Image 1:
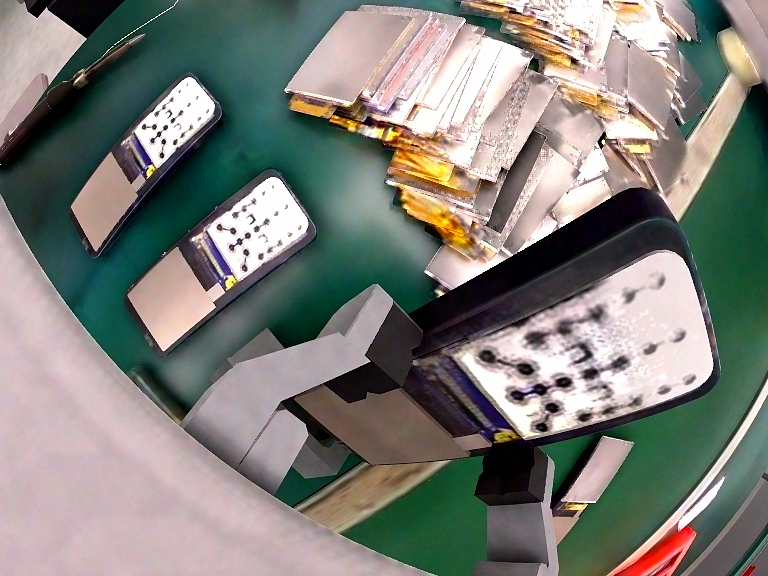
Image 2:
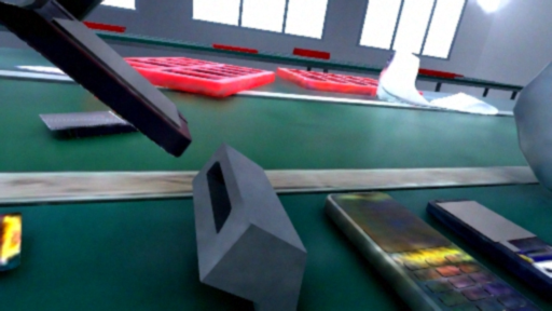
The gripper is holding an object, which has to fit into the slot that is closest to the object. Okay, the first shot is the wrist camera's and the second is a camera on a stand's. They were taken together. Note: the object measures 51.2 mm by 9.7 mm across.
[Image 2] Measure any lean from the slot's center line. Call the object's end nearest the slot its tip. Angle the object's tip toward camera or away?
toward
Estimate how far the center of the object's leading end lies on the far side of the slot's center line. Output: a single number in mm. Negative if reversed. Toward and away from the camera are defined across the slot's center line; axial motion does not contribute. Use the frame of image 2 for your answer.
4.1
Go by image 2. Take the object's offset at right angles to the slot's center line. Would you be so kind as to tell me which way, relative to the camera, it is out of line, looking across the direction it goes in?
Away from the camera
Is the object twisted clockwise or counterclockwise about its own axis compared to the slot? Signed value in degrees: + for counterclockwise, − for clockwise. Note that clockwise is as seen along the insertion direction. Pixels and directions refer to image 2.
5
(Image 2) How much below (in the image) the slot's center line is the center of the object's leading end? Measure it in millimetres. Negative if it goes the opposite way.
-13.6
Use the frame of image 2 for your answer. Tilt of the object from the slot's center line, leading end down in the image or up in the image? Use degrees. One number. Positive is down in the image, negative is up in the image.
8
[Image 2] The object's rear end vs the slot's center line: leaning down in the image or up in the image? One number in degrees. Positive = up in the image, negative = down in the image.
8
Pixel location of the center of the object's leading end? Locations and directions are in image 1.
[328, 424]
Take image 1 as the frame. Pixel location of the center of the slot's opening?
[297, 406]
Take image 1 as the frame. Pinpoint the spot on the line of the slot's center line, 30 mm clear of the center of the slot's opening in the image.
[333, 390]
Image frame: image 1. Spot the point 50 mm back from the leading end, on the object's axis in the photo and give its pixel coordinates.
[414, 405]
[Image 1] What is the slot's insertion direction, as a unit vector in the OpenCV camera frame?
[-0.68, 0.48, 0.55]
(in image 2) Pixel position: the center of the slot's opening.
[217, 191]
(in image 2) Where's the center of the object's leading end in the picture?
[183, 135]
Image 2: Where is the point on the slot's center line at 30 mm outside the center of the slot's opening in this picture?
[160, 158]
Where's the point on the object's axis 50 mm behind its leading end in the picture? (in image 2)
[77, 46]
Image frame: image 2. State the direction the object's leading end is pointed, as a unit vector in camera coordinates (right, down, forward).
[0.62, 0.61, 0.49]
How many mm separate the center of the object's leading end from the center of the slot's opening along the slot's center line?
26.4 mm
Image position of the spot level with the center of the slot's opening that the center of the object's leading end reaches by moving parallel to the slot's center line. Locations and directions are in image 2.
[230, 164]
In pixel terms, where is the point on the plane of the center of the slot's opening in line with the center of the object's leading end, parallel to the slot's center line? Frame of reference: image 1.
[296, 434]
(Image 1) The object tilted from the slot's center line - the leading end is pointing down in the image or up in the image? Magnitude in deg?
up, 4 degrees
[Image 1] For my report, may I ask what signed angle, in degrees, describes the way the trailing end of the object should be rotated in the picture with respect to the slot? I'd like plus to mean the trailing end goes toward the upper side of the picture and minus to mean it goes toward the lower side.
+4°
